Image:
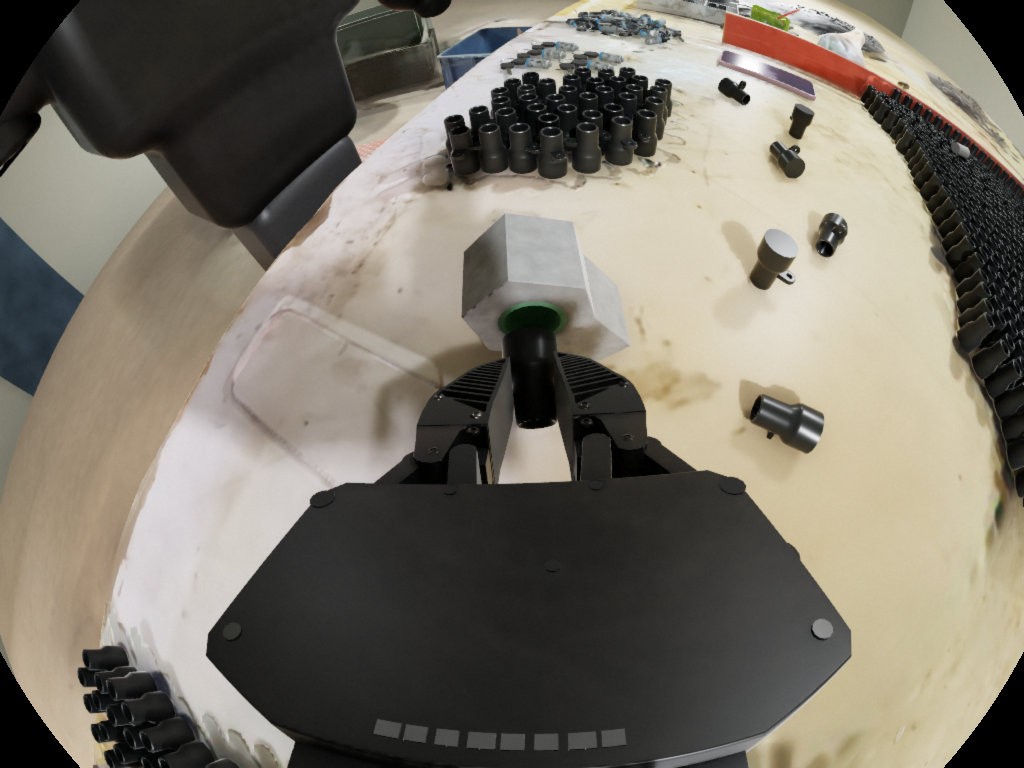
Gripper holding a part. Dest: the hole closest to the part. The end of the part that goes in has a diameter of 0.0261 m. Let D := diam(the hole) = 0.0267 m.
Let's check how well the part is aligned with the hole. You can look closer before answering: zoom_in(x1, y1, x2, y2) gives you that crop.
zoom_in(440, 250, 640, 450)
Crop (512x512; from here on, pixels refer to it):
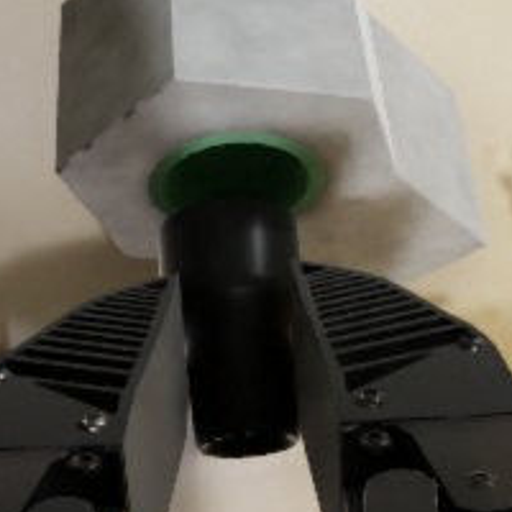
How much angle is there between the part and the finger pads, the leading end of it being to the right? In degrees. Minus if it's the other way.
-2
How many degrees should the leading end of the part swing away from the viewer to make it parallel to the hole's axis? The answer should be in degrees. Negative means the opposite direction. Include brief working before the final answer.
If it were straight, the part would be seen about 59° from end-on
It's seen about 64° from end-on
Its rear end leans 64 - 59 = 5° away from the viewer, so its leading end points toward the viewer
Final answer: 5
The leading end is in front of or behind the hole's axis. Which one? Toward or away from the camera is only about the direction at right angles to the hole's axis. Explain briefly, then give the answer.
Leading end at (227, 231), hole at (236, 185)
Gap along the axis ≈ 6.3 mm
Pushed straight in, it lands at (225, 203)
Its miss has a component of 17.1 px away from the viewer
Scale that way ≈ 2.91 px/mm
Offset = 17.1 / 2.91 = 5.9 mm
Final answer: Behind
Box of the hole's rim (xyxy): [164, 142, 308, 223]
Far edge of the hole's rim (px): (239, 223)
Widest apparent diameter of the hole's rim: 144 px
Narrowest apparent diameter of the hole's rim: 80 px
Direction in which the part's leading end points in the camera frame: [-0.07, -0.94, 0.34]
